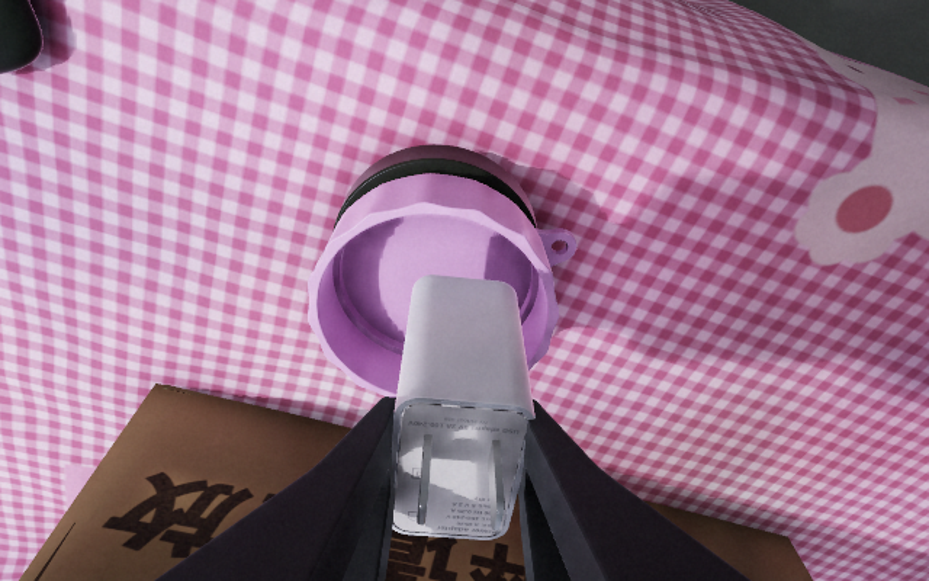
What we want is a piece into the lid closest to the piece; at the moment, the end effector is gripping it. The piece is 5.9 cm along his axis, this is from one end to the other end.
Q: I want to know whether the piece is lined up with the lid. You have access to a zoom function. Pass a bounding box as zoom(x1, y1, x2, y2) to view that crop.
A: zoom(200, 0, 720, 520)
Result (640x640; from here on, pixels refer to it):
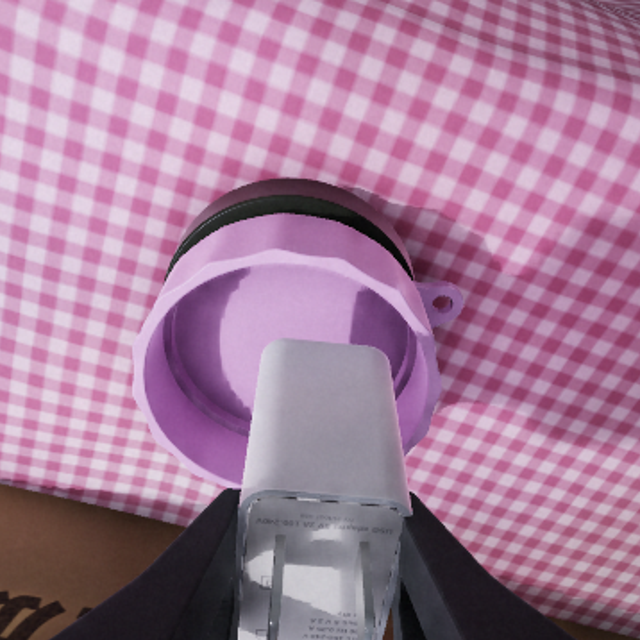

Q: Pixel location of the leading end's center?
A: [317, 418]

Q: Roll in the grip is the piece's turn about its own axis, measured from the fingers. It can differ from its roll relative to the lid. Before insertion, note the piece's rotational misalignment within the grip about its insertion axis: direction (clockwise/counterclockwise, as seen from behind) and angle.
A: Clockwise, 6°

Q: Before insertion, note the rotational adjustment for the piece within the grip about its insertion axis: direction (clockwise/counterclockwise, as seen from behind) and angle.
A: Counterclockwise, 6°

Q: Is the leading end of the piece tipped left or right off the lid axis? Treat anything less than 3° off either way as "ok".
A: ok

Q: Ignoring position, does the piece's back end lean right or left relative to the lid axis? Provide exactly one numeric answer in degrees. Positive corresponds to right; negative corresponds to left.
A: 0

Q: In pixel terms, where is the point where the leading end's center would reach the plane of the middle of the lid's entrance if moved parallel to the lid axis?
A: [317, 397]

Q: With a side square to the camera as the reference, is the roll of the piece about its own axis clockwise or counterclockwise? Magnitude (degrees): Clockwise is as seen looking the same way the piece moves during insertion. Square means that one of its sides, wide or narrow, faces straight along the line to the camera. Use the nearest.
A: Clockwise, 6°

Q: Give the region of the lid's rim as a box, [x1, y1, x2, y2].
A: [144, 263, 428, 492]

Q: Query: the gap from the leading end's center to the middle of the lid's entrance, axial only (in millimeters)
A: 7.7 mm

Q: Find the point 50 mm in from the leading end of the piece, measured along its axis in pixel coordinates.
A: [314, 620]

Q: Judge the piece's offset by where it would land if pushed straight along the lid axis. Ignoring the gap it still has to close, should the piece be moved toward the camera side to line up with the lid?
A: Yes

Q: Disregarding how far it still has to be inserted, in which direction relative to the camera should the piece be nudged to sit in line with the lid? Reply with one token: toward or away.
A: toward

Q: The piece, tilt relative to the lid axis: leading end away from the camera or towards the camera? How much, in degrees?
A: Away, 1°

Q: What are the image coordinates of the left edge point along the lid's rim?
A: [144, 383]

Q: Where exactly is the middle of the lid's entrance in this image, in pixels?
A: [286, 391]

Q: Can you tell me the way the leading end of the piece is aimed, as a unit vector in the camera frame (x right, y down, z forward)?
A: [0.00, -0.54, 0.84]
